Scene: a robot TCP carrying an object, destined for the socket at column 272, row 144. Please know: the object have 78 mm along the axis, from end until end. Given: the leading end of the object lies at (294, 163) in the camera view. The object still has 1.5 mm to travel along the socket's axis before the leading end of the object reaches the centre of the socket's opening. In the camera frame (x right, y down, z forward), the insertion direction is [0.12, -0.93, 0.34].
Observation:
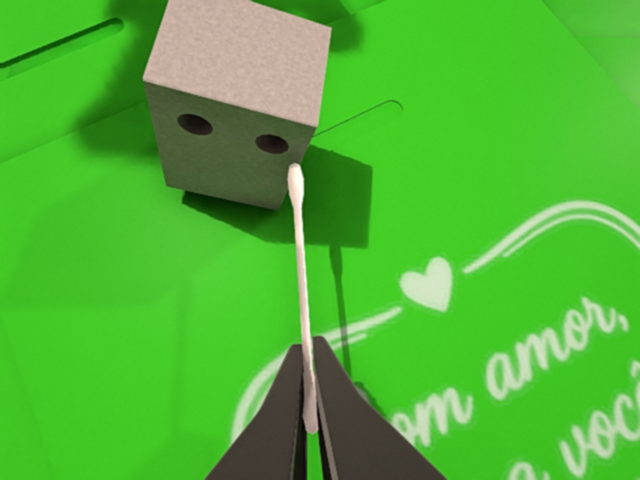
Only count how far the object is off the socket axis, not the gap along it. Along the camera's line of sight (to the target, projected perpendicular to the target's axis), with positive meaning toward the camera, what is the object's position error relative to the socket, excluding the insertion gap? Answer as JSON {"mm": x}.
{"mm": -6}

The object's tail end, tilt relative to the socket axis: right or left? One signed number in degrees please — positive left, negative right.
-11

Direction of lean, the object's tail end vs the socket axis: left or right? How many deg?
right, 11°
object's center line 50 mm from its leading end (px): (305, 322)
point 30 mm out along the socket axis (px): (255, 236)
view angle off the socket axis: 58°
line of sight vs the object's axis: 60°
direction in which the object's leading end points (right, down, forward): [-0.08, -0.94, 0.32]
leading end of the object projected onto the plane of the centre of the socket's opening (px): (295, 158)
